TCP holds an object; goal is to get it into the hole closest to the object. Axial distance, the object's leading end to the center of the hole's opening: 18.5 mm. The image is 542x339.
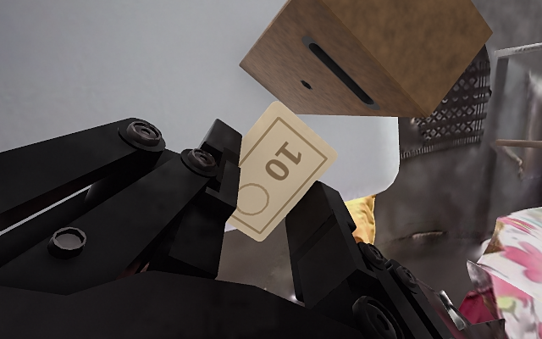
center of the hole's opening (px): [342, 75]
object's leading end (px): [309, 127]
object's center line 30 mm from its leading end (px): [244, 203]
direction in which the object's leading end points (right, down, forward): [0.64, -0.75, -0.16]
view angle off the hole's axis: 67 degrees
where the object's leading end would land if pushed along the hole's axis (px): [348, 76]
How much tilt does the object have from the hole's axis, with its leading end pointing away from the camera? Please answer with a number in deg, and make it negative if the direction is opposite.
-8
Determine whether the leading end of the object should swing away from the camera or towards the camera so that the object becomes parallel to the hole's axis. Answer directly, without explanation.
away
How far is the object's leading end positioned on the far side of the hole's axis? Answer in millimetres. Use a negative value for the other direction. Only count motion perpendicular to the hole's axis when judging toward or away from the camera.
-2.2
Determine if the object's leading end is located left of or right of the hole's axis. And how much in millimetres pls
right, 1.4 mm
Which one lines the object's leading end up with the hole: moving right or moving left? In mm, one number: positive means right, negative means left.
-1.4
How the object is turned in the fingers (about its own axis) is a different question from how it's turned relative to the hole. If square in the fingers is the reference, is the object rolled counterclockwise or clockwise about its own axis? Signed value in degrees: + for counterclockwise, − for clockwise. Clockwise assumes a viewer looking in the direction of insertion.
-1
